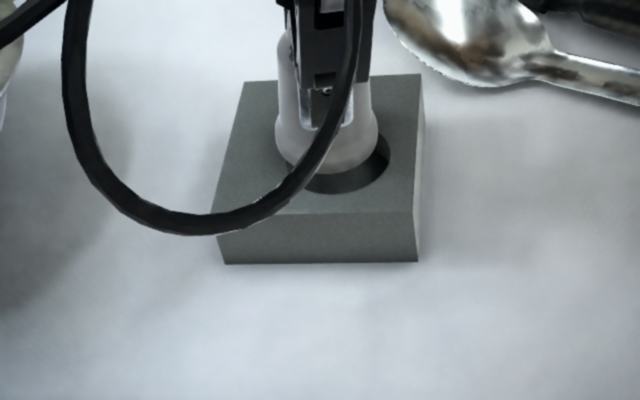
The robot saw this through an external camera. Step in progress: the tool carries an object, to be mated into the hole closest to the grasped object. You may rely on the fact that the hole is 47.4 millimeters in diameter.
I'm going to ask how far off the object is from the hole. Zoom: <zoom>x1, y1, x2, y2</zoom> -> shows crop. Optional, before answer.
<zoom>200, 40, 410, 250</zoom>
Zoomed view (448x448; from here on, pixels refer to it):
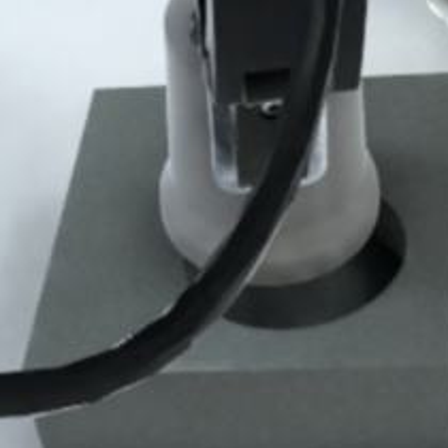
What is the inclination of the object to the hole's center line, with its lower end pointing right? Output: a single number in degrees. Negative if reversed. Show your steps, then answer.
Lower end at [270, 208]
10 mm back along its center line: [268, 175]
If it were straight, that would be at [263, 172]
The difference has a component of 4.3 px right
At about 4.81 px/mm, that's 4.3 / 4.81 = 0.9 mm
Its tail end leans asin(0.9 / 10) = 5° that way, so its lower end points left
Answer: -5
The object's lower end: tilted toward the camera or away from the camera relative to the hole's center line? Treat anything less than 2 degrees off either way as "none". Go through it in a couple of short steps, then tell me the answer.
If it were straight, the object would be seen about 49° from end-on
It's seen about 44° from end-on
Its tail end leans 49 - 44 = 5° toward the camera, so its lower end points away from the camera
Answer: Away
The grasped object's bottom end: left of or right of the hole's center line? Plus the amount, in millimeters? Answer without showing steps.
3.4 mm left
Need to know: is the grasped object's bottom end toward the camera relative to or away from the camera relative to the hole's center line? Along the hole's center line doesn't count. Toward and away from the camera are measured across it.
Away
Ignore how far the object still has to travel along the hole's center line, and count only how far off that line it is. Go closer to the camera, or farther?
Closer.
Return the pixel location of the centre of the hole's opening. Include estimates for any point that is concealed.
[294, 250]
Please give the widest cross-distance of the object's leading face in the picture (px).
217
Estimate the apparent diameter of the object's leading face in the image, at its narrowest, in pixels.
155
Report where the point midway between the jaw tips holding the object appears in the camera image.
[255, 99]
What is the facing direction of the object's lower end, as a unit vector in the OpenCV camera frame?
[0.04, 0.64, 0.76]
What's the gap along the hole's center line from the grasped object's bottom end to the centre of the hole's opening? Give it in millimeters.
5.3 mm
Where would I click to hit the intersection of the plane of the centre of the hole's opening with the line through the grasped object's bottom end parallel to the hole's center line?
[273, 226]
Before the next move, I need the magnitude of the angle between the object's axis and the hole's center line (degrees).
8
